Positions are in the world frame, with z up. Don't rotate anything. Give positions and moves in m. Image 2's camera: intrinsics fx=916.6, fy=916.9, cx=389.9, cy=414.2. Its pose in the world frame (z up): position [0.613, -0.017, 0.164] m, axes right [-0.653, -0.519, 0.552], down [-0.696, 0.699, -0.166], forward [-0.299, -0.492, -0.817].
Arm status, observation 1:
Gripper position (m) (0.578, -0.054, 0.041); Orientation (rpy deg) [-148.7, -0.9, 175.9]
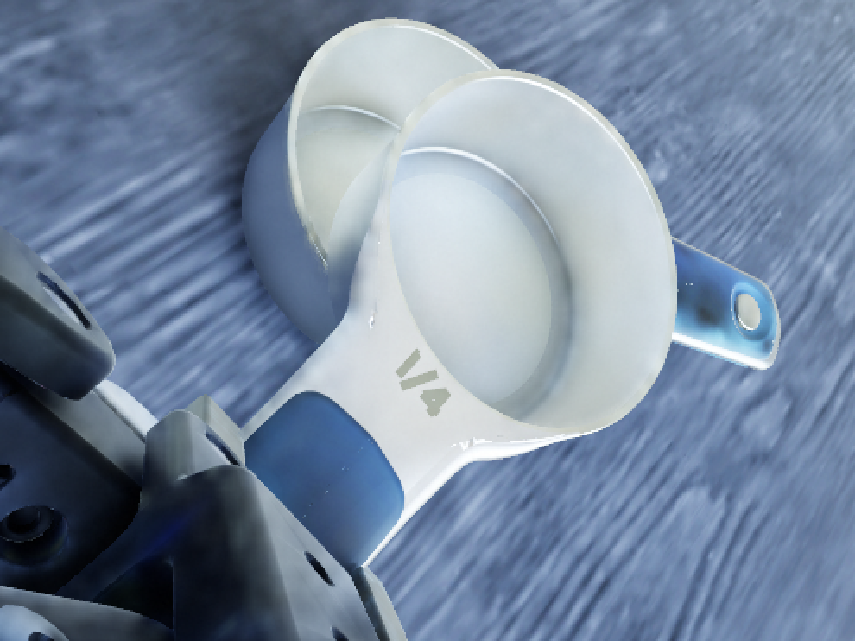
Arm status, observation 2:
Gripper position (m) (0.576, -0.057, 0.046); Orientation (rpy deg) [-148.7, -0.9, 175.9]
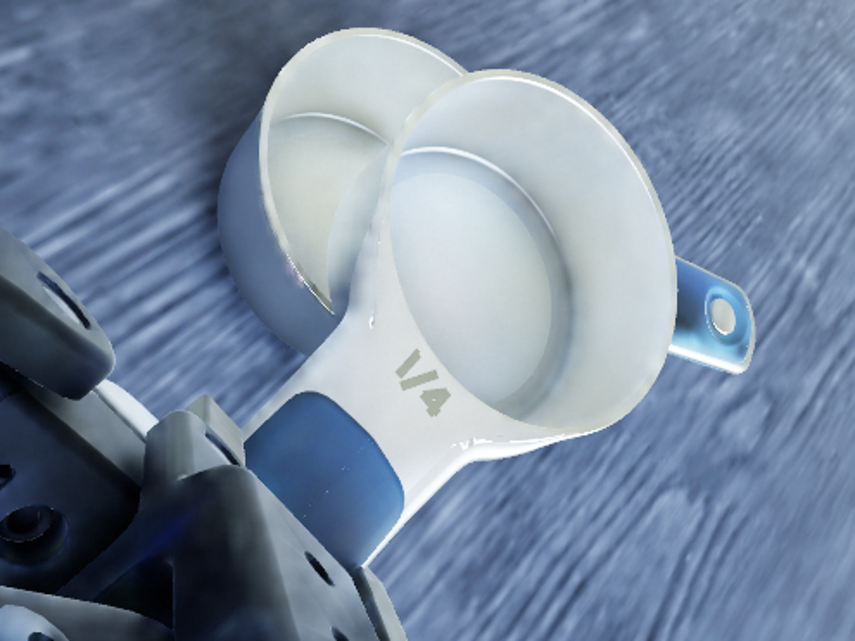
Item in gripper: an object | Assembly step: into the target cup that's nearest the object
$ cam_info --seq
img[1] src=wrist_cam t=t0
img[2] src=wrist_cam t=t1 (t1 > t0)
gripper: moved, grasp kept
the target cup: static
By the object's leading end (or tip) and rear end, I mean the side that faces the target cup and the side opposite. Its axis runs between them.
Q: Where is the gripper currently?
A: (0.576, -0.057, 0.046)
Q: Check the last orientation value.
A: [-148.7, -0.9, 175.9]
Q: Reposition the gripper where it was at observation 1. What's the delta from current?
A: (0.002, 0.003, -0.005)
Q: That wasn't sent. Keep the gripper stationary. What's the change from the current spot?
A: (0.000, 0.000, 0.000)
